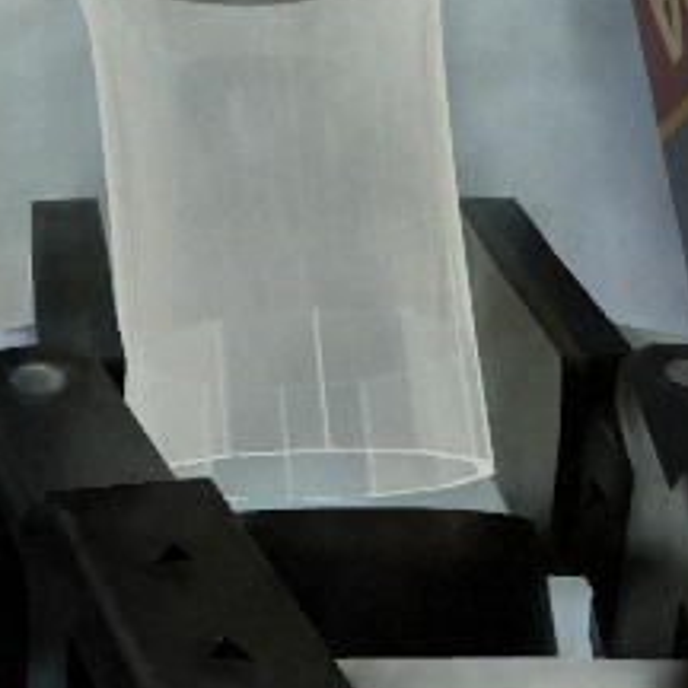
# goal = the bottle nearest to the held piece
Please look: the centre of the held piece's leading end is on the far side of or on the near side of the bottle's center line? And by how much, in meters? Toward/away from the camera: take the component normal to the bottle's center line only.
Hard to tell from this view: somewhere between 0.010 m to the near side and 0.000 m. A closer look or another angle would help.
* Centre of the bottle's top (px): (306, 478)
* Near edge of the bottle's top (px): (304, 451)
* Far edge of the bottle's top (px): (308, 500)
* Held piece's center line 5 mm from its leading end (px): (317, 588)
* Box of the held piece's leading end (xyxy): [97, 506, 536, 549]
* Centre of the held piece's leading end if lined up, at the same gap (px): (311, 532)
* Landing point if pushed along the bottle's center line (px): (307, 476)
